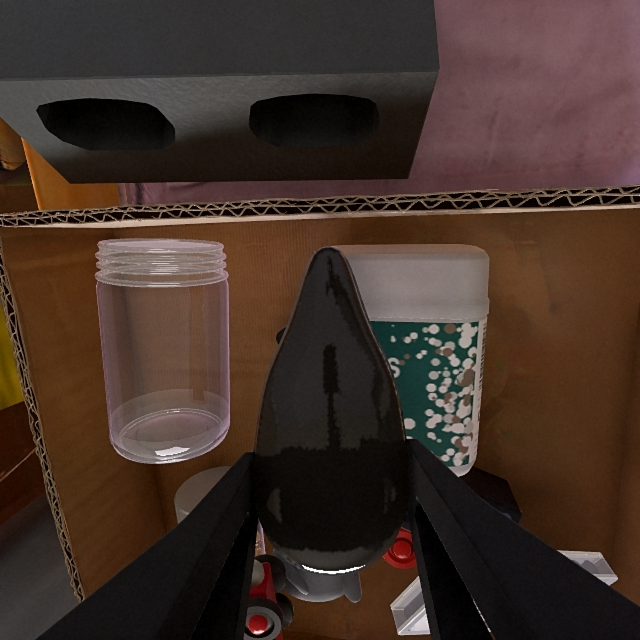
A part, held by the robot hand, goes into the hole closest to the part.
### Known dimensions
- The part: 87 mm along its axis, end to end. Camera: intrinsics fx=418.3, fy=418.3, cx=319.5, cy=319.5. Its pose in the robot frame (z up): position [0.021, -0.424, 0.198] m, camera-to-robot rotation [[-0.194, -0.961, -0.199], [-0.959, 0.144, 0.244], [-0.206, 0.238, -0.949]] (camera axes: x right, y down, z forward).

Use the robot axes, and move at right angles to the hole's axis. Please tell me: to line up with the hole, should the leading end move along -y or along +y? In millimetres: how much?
+y, 5.0 mm

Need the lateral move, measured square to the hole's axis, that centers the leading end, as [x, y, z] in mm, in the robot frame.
[-0.5, 5.0, -1.7]

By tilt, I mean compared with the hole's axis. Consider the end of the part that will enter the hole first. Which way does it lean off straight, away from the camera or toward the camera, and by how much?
Toward the camera, 12°

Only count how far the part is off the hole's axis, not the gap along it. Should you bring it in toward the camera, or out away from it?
Out away from it

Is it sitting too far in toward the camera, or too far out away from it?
Too far in toward the camera

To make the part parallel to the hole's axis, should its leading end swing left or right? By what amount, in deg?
right, 1°

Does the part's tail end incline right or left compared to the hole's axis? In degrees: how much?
right, 1°

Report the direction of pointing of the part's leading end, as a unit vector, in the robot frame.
[0.95, -0.12, -0.30]
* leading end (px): [328, 246]
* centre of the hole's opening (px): [314, 122]
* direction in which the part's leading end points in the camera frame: [-0.01, -1.00, 0.07]
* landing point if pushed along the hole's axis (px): [328, 115]
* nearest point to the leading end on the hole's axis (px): [312, 251]
